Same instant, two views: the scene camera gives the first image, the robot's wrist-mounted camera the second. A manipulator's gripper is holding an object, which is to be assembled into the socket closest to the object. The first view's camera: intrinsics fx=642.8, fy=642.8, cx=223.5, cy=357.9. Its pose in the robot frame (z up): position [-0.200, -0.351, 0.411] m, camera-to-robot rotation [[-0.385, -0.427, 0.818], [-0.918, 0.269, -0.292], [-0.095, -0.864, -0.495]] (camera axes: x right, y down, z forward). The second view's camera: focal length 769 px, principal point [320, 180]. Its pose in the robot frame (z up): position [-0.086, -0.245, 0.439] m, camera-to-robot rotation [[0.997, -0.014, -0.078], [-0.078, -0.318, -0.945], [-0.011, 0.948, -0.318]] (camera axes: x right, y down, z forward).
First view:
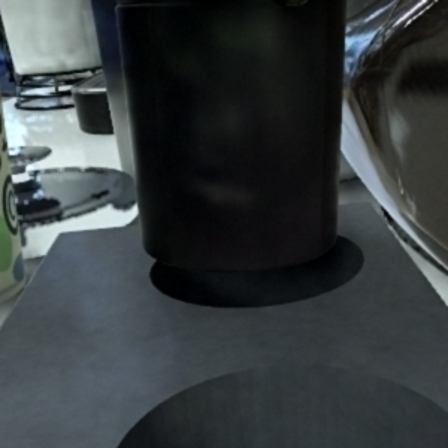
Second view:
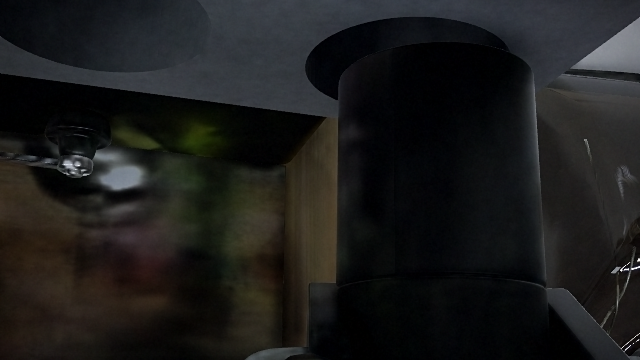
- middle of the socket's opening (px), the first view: [255, 261]
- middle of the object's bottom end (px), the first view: [238, 237]
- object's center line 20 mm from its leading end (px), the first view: [235, 144]
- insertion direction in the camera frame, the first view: [0.10, 0.86, 0.50]
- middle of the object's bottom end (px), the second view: [434, 82]
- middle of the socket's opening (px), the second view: [406, 69]
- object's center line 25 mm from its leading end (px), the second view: [437, 190]
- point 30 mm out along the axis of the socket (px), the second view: [410, 195]
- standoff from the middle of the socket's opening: 3.9 mm
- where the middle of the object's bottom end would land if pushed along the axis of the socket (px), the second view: [433, 66]
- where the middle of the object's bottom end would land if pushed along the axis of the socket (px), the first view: [240, 254]

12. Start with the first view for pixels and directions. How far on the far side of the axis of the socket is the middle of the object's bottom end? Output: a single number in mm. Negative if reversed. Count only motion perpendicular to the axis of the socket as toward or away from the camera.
5.2

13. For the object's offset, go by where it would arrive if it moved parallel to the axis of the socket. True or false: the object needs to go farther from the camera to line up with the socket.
False

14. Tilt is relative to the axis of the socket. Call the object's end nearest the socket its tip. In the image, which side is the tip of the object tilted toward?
Left

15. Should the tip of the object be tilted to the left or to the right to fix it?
The tip should be tilted to the right.

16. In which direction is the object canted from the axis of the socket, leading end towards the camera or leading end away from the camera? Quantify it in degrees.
1° towards

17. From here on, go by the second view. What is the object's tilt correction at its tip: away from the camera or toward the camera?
The tip needs 3° away from the camera.
